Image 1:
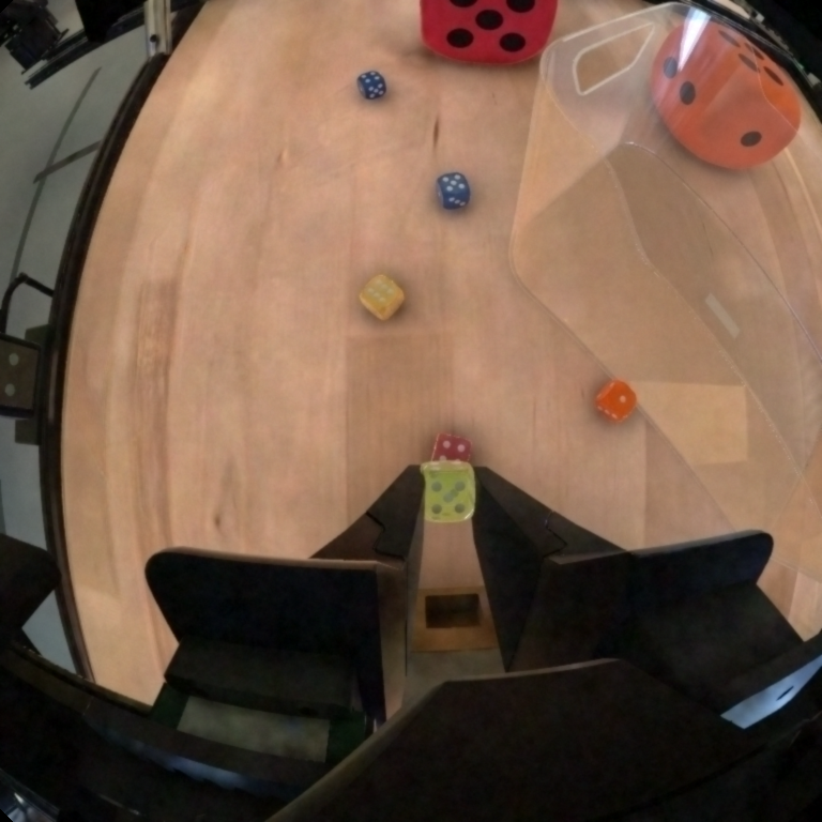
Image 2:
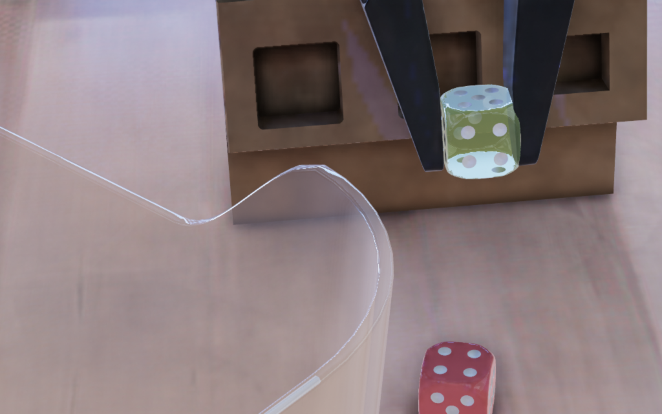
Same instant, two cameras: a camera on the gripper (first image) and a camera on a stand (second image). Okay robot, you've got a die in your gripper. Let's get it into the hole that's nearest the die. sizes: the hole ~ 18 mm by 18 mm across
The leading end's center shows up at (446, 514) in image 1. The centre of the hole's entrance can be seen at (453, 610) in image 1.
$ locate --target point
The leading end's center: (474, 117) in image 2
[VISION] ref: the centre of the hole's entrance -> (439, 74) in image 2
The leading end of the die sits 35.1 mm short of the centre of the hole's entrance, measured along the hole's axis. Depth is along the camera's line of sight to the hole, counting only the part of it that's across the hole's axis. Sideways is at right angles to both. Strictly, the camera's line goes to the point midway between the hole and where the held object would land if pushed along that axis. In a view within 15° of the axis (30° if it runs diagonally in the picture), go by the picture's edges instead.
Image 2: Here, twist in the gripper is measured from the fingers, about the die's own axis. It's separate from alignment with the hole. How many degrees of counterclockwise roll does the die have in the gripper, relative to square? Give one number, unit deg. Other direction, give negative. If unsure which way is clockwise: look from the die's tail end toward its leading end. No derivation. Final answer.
-0.7
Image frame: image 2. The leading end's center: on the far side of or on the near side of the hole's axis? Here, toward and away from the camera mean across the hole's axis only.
near side
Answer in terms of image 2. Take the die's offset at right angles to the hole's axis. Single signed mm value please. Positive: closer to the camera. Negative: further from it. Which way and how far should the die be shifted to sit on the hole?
-1
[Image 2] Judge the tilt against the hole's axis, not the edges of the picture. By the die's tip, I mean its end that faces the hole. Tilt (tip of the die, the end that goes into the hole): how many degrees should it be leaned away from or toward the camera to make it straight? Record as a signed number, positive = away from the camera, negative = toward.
2.8°
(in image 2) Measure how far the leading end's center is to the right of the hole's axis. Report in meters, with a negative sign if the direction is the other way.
0.003
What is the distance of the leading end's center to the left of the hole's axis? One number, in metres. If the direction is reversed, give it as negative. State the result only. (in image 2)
-0.003
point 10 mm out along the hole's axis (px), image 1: (454, 584)
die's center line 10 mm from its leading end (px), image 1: (446, 479)
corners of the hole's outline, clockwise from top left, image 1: (424, 595), (478, 593), (485, 625), (425, 628)
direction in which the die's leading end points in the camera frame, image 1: [0.02, 1.00, 0.08]
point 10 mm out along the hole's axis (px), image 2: (445, 89)
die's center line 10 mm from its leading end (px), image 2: (481, 137)
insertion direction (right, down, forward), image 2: [-0.08, -0.36, 0.93]
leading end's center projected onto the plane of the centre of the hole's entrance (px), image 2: (450, 63)
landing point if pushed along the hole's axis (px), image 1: (446, 614)
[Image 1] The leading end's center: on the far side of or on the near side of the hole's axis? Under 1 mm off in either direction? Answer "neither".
near side
